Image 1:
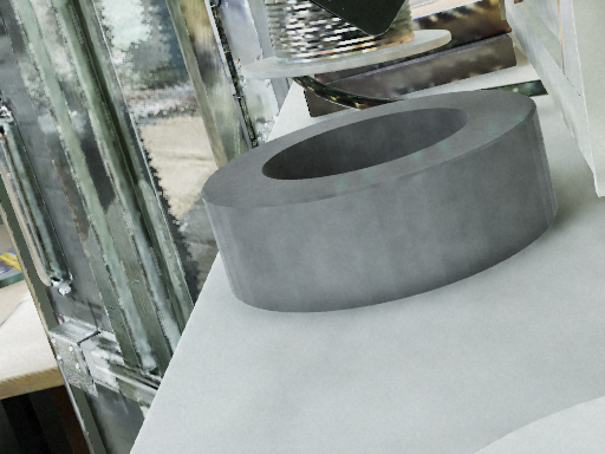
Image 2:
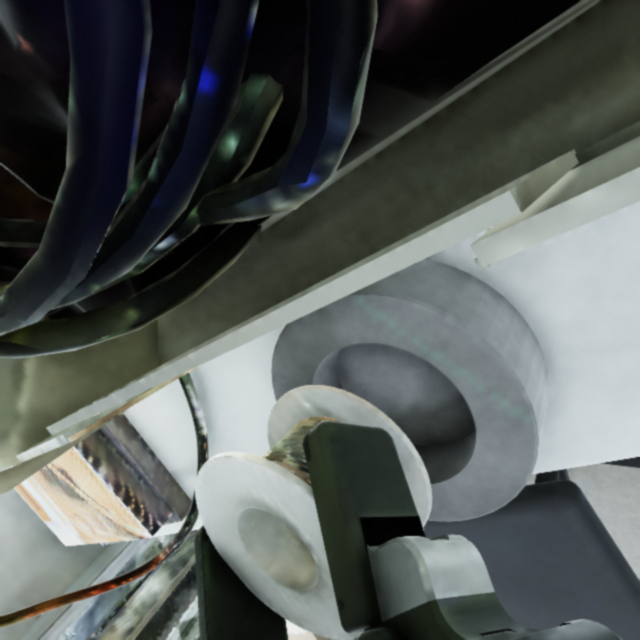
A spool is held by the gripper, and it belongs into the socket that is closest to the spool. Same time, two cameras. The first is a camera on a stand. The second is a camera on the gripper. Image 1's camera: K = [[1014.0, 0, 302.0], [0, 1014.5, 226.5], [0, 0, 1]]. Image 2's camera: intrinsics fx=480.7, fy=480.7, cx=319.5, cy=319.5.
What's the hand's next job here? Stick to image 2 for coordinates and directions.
Swing the spool's back end 5.6 deg right, pivoting on its leading end. Shift the spool 3.5 mm right and 4.5 mm toward the camera. Then push it straight in.

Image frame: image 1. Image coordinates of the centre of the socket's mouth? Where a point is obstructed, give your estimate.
[364, 141]

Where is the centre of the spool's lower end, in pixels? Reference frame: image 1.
[346, 57]

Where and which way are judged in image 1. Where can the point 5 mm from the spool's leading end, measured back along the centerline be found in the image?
[342, 37]

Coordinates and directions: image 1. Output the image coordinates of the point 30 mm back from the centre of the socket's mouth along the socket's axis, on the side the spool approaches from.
[332, 21]

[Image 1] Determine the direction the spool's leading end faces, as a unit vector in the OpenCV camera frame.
[0.18, 0.95, 0.25]

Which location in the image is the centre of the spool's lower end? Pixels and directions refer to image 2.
[344, 465]

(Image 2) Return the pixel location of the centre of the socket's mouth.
[387, 418]

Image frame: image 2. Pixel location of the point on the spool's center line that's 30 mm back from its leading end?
[278, 546]

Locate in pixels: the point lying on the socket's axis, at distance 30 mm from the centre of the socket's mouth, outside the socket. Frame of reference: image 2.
[344, 490]

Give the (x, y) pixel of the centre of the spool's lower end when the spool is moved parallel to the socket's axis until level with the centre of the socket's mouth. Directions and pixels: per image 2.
[372, 420]

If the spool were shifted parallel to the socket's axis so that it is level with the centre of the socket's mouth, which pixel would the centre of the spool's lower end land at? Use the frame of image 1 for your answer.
[366, 136]
